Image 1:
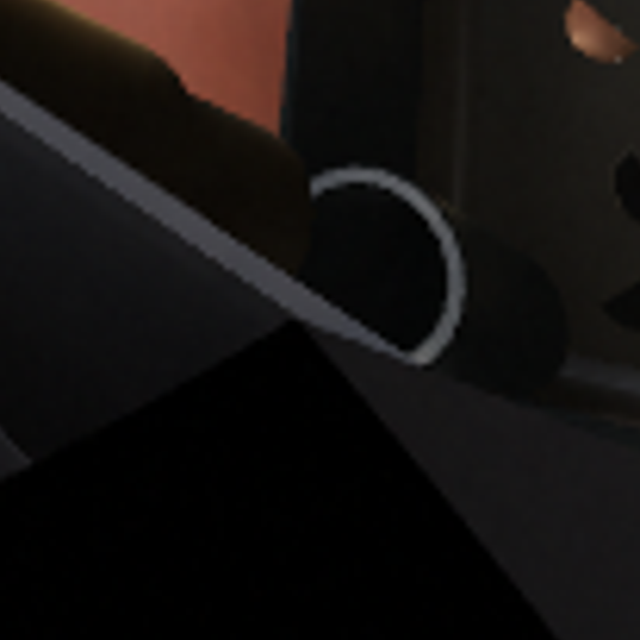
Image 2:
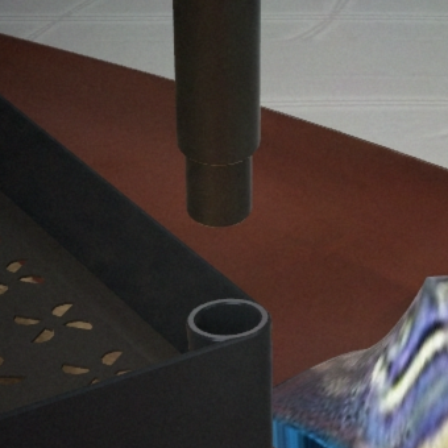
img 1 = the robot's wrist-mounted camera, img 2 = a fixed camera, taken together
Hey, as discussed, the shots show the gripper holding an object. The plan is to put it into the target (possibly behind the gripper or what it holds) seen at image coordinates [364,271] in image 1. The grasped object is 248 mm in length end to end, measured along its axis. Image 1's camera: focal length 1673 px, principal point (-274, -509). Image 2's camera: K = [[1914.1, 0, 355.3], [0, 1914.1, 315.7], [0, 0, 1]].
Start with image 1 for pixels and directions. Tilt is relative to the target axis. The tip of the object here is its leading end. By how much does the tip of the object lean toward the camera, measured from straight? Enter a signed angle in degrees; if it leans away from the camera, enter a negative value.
12°
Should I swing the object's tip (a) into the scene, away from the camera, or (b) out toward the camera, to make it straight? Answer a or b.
a
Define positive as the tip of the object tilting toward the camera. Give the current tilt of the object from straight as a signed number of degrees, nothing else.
12
